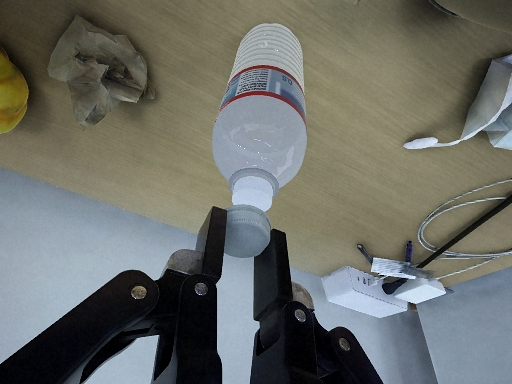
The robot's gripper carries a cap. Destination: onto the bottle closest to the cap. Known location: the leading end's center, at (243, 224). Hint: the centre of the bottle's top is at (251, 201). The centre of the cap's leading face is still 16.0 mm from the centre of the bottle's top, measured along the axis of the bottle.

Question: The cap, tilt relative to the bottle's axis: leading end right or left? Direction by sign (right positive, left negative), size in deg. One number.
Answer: -3.4
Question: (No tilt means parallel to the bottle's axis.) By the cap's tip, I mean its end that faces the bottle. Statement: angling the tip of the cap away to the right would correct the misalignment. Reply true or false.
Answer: true
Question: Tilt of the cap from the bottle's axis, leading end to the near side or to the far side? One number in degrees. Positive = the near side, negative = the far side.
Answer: -10.1
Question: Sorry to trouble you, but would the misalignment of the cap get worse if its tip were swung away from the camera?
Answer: Yes
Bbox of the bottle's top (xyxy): [231, 188, 271, 213]
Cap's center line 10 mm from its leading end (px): (242, 239)
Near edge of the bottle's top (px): (253, 188)
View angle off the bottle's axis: 51.2 deg
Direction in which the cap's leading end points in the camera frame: [0.01, -0.63, 0.77]
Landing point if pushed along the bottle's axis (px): (246, 200)
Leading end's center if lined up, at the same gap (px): (248, 225)
